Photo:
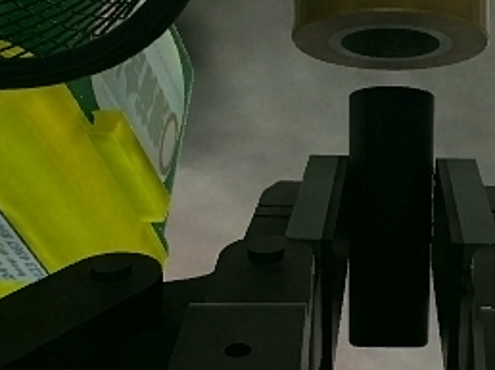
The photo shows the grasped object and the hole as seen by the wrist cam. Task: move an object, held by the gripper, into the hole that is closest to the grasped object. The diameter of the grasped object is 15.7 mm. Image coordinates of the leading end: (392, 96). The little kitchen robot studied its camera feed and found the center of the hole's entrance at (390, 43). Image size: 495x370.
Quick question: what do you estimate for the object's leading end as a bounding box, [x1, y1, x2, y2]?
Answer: [348, 85, 435, 106]
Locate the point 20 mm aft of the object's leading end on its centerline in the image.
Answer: (390, 207)
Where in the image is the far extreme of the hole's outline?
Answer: (390, 58)
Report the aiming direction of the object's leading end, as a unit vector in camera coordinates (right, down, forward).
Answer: [0.02, -0.97, 0.26]
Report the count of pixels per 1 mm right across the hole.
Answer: 5.8
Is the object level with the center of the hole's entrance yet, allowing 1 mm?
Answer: No
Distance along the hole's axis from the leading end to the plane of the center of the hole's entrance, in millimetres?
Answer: 7.0 mm
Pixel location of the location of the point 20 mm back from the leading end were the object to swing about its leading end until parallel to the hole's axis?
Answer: (390, 207)
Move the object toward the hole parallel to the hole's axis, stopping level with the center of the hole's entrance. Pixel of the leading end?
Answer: (392, 59)
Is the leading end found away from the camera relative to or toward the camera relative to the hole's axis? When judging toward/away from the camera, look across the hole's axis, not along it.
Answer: Away
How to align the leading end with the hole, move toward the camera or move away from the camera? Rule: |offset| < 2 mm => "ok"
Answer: Toward
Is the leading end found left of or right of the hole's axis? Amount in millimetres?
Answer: 0.4 mm right
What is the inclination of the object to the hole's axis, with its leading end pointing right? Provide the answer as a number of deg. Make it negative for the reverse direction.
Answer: 0
